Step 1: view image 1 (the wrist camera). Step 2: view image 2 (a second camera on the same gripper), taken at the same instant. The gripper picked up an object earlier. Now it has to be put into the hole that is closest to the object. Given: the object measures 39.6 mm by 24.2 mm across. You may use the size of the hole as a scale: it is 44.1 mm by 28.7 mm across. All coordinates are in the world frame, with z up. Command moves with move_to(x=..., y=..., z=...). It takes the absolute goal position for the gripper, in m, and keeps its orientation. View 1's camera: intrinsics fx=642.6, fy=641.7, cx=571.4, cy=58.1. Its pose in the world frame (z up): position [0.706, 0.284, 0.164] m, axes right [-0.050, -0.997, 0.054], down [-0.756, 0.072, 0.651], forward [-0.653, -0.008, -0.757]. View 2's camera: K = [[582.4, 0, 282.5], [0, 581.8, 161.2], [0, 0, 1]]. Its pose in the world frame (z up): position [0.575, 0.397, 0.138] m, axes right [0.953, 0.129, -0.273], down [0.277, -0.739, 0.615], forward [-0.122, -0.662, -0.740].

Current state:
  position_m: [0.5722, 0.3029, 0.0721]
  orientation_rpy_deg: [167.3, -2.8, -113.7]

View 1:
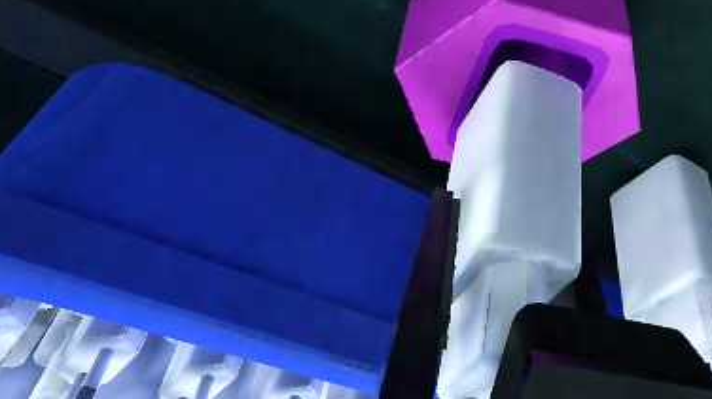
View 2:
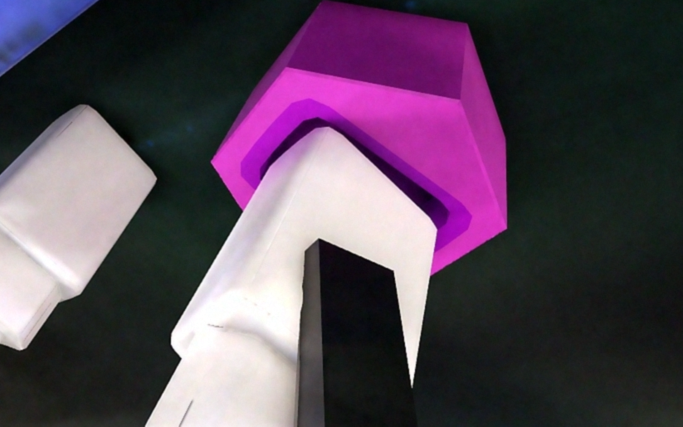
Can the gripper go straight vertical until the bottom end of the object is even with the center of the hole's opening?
move_to(x=0.5722, y=0.3029, z=0.0685)
